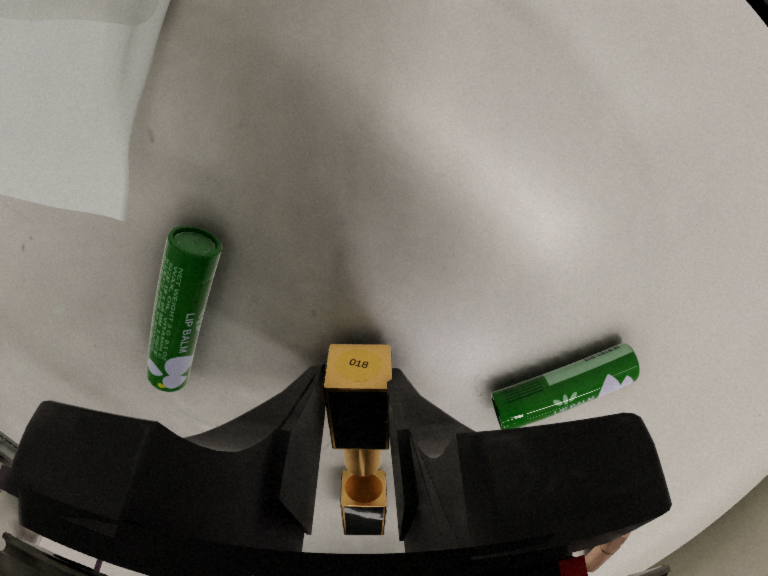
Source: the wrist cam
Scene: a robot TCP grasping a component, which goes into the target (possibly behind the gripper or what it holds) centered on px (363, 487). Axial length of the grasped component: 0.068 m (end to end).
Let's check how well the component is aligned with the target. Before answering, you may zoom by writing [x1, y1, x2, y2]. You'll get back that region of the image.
[300, 360, 480, 540]
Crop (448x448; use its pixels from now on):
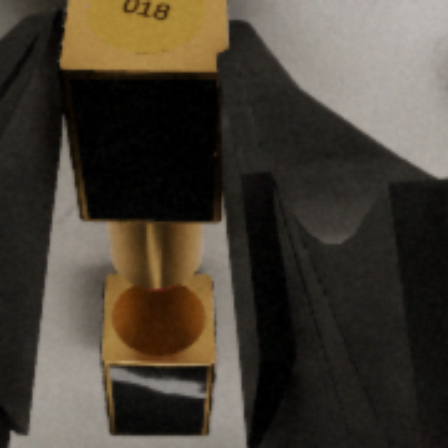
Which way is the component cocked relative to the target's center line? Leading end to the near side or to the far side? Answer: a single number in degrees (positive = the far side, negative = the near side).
4
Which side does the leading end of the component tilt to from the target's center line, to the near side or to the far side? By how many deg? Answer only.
4° to the far side
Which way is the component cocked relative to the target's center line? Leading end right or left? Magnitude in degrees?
1° right
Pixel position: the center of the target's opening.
[158, 316]
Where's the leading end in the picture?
[157, 264]
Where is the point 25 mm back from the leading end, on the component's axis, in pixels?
[153, 190]
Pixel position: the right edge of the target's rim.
[205, 316]
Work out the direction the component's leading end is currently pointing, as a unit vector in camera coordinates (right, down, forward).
[-0.02, 0.85, 0.53]
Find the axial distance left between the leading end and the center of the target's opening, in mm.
20.4
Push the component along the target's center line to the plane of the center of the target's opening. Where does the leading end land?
[157, 319]
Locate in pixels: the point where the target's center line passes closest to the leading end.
[158, 262]
